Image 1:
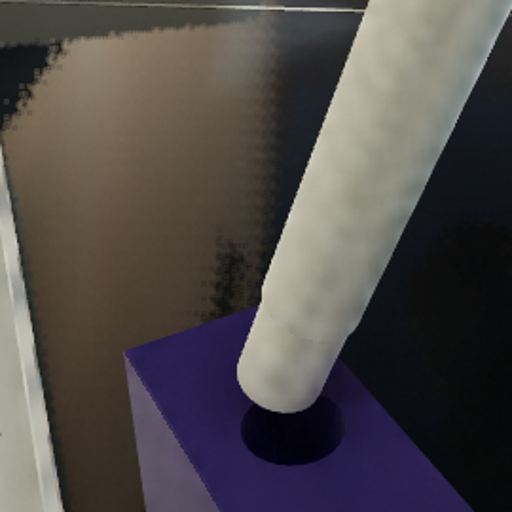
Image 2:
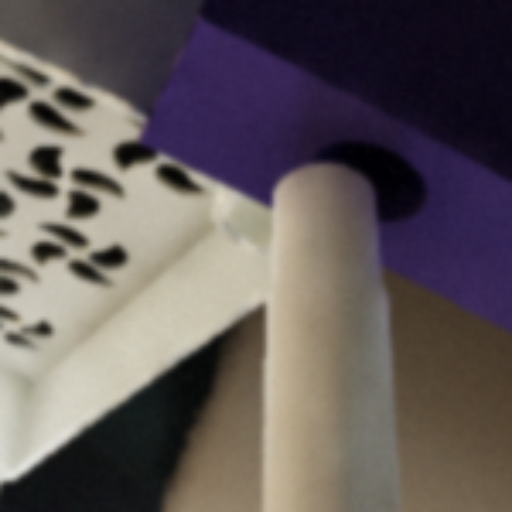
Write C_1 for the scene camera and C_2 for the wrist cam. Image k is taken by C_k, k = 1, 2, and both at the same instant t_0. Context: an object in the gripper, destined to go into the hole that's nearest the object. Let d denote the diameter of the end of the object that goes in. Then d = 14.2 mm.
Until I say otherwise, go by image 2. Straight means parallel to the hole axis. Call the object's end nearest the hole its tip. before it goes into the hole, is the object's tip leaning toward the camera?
no
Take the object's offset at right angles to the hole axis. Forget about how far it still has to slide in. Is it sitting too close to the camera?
Yes
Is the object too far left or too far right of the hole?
left
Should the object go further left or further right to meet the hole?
right
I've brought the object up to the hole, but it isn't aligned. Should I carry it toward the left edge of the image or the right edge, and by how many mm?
The right edge, 5 mm
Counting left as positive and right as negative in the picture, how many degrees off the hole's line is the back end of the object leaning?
-17°
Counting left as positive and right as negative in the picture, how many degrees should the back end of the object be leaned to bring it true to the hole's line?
17°
